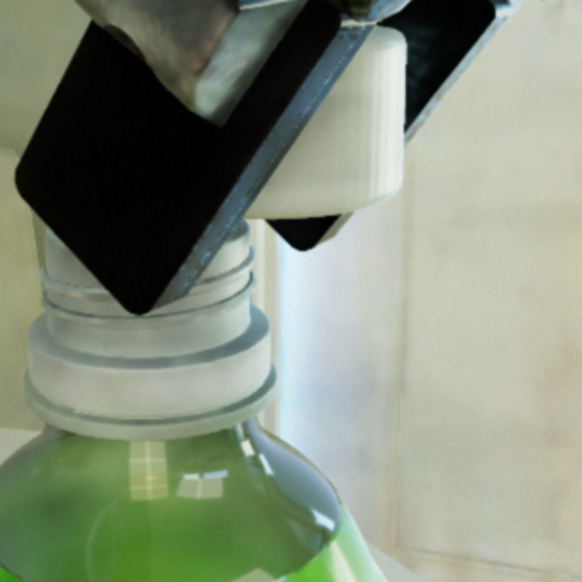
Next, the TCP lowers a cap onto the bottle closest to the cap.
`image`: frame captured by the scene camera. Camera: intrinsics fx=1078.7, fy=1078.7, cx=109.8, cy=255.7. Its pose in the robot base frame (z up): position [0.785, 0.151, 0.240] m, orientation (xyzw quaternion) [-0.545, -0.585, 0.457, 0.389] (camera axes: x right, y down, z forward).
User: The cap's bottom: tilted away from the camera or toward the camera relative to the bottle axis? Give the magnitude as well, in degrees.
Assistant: Toward, 1°
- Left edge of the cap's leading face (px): (125, 192)
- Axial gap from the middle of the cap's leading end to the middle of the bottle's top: 0.68 cm
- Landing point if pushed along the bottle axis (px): (261, 250)
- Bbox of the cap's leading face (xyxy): [126, 165, 401, 222]

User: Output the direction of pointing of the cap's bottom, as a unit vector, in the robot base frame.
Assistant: [0.02, -0.01, -1.00]
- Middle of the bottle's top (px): (146, 226)

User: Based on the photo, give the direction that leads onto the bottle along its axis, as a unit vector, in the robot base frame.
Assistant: [0.00, 0.00, -1.00]

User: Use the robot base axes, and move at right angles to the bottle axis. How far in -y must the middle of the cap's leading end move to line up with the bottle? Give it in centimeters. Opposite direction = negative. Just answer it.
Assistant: +1.37
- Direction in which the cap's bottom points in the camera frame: [0.03, 0.96, 0.26]

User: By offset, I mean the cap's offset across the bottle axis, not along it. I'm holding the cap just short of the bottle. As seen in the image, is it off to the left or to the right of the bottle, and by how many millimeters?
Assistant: To the right, 13.3 mm
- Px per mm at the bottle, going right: 8.1

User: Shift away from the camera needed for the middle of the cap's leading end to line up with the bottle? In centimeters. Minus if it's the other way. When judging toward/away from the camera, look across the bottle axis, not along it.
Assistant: +1.19
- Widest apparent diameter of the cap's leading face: 275 px
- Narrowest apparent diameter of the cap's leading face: 57 px

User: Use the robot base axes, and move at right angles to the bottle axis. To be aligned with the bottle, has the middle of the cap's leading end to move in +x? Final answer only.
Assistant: No
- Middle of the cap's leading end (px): (261, 190)
